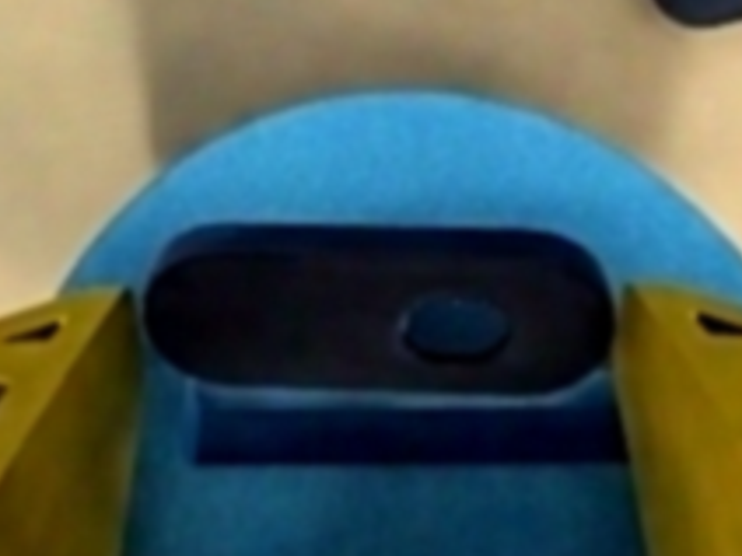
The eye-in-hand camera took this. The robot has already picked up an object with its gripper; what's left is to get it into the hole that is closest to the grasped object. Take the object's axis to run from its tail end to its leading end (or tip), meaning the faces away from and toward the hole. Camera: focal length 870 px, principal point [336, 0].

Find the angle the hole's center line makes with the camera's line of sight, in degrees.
19
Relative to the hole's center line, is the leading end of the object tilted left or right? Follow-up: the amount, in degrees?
1 degree right
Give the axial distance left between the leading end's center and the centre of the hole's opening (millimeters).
9.9
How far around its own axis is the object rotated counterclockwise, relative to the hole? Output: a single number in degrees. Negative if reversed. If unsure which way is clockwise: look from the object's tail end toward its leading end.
-2
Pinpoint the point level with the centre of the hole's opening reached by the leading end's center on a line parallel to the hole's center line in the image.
[375, 414]
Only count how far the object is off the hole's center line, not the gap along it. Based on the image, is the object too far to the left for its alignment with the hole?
Yes
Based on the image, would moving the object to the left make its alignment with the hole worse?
Yes
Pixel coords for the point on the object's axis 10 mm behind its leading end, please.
[375, 314]
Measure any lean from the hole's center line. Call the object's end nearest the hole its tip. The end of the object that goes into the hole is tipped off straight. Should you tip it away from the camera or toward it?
away
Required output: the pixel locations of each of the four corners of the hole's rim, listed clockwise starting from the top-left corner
[187, 374], [642, 370], [664, 462], [175, 465]
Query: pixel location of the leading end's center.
[375, 382]
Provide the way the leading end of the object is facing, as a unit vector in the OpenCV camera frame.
[0.02, 0.91, 0.42]
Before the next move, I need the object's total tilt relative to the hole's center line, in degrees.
21
